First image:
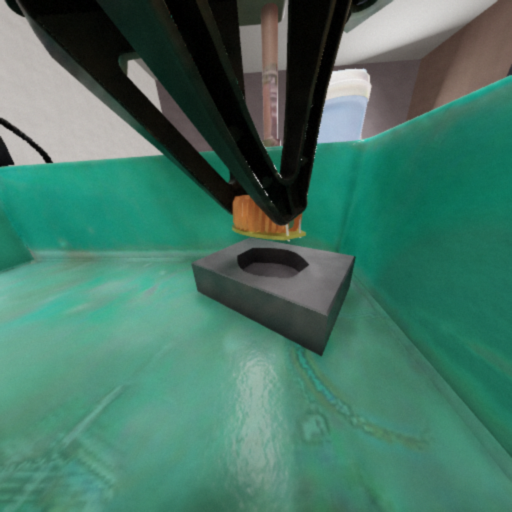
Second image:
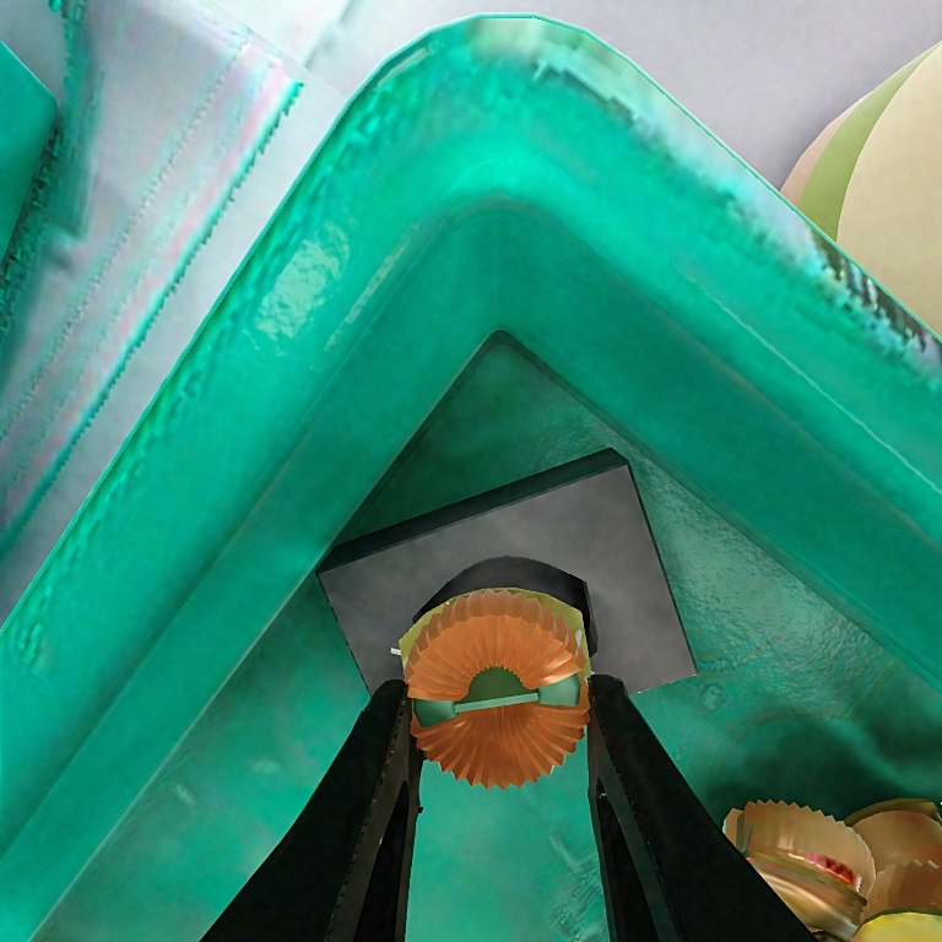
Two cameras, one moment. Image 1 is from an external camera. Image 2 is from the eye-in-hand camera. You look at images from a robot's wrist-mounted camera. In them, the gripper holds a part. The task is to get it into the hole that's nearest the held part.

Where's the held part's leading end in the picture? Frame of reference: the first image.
(265, 232)
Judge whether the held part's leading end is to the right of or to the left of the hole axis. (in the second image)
left
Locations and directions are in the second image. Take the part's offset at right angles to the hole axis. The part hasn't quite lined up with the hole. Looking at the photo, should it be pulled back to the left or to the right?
It should be pulled back to the right.
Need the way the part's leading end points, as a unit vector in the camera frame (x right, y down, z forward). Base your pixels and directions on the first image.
[-0.04, 0.94, 0.33]
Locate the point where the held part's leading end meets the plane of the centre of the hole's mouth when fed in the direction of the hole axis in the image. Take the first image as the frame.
(266, 258)
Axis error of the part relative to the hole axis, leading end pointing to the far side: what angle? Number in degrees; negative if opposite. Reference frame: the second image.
7
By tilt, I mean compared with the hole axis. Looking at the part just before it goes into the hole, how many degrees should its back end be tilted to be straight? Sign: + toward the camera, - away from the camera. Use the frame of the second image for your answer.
-7°
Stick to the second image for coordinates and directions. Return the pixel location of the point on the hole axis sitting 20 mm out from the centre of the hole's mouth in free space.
(513, 683)
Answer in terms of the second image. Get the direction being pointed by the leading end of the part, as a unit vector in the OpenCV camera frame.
[0.05, -0.08, 1.00]
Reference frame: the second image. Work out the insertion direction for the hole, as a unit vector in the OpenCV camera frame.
[0.03, -0.19, 0.98]
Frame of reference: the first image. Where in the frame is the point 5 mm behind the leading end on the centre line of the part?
(265, 221)
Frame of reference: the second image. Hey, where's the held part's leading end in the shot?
(494, 664)
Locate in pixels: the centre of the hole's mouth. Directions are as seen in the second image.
(509, 630)
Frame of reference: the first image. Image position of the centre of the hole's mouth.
(270, 259)
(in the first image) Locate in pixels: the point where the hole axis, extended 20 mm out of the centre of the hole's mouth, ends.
(269, 218)
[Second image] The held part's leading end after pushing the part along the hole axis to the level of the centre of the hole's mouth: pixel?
(493, 631)
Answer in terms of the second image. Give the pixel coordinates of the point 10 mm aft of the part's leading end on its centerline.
(494, 688)
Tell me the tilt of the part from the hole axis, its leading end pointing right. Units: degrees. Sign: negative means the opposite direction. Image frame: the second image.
1
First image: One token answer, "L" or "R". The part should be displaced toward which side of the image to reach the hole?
R
